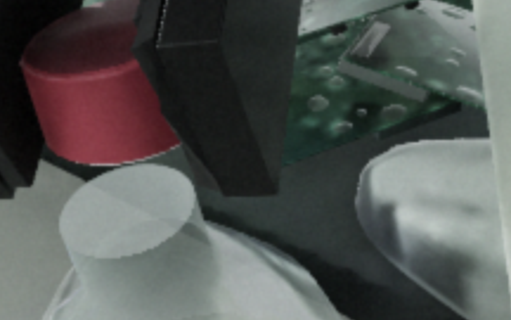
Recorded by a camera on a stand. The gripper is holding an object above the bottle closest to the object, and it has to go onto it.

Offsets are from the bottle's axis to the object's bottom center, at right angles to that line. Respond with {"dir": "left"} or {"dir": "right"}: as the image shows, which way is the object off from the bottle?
{"dir": "right"}

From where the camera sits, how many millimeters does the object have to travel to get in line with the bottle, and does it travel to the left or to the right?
5 mm, to the left

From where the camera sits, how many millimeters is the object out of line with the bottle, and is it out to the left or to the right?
5 mm, to the right

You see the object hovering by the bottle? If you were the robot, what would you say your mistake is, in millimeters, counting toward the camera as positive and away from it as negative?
+5 mm

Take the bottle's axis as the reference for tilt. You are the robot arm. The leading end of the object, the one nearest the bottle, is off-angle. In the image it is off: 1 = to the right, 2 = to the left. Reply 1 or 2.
2

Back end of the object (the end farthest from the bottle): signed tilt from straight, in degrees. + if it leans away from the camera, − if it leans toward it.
4°

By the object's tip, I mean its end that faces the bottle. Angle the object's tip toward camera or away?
away

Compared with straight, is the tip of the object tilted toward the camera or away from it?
The tip is tilted 4° toward the camera.
